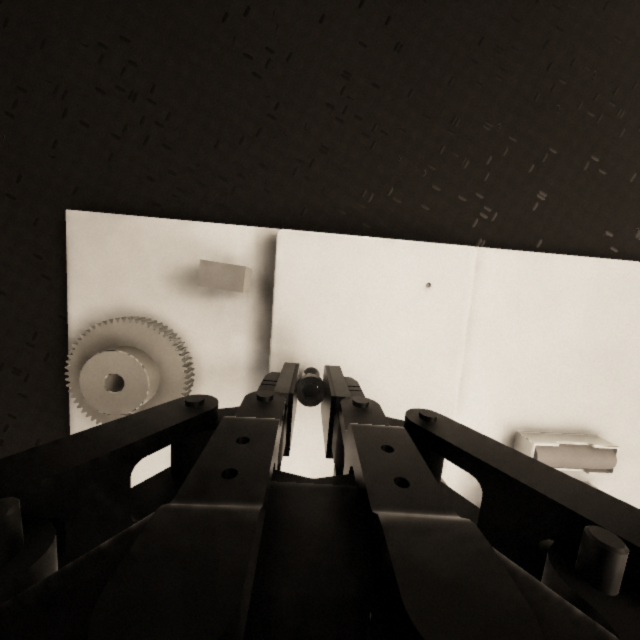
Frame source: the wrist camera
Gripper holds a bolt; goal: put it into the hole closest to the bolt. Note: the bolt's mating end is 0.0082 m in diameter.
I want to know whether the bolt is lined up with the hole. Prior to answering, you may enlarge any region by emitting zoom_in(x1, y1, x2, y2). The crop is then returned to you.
zoom_in(270, 330, 370, 430)
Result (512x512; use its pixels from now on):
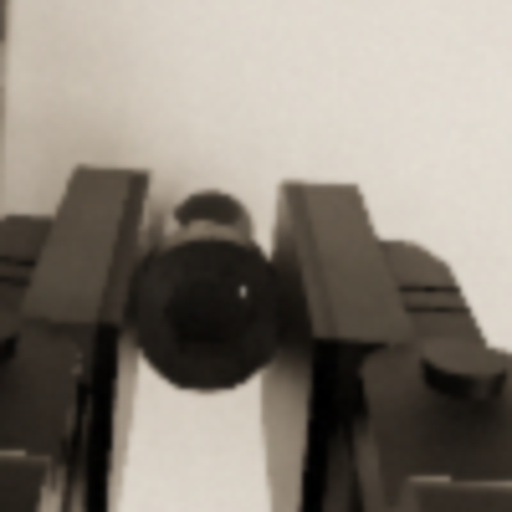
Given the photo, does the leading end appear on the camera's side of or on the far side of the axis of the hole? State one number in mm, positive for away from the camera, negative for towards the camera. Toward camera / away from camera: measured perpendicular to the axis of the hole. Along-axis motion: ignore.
1.5
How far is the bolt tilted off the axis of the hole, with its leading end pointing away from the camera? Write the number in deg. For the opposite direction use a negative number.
9.8
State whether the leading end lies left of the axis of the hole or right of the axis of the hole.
Left
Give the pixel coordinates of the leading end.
(201, 261)
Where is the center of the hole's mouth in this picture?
(209, 233)
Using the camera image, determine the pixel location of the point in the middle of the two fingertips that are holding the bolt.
(206, 313)
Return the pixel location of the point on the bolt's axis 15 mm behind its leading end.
(205, 286)
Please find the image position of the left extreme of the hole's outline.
(166, 237)
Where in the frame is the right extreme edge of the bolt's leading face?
(242, 257)
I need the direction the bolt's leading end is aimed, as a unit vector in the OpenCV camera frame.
[-0.06, 0.06, 1.00]
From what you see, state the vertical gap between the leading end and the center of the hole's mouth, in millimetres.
4.2
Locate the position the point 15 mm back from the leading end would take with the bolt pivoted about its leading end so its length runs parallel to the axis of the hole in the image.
(204, 314)
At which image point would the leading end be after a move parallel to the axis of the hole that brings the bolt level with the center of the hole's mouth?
(200, 248)
